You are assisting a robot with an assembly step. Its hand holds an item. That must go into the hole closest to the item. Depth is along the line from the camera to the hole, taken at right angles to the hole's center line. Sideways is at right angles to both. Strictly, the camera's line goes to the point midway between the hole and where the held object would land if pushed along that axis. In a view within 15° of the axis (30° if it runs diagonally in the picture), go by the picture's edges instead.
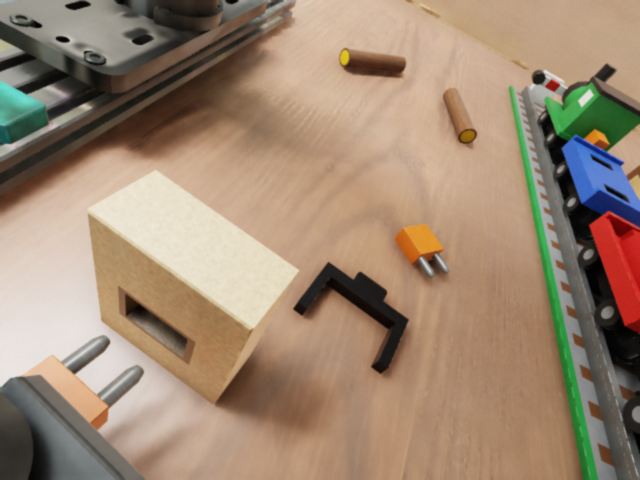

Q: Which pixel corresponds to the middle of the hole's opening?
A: (155, 327)
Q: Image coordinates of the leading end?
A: (123, 353)
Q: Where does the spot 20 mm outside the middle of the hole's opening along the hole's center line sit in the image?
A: (106, 373)
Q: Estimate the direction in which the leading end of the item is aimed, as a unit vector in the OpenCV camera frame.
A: [0.47, -0.47, 0.74]
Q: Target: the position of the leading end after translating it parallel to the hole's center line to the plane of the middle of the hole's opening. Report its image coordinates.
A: (157, 321)
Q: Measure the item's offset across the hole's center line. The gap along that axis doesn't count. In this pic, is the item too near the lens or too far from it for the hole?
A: Too near
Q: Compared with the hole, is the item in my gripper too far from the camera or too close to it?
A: It's too close to the camera.
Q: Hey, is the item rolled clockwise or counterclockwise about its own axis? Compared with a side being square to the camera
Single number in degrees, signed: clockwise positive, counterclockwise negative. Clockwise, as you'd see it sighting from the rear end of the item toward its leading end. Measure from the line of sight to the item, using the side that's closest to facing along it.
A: -17.7
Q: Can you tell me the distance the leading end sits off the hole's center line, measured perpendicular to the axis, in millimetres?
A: 5.5 mm
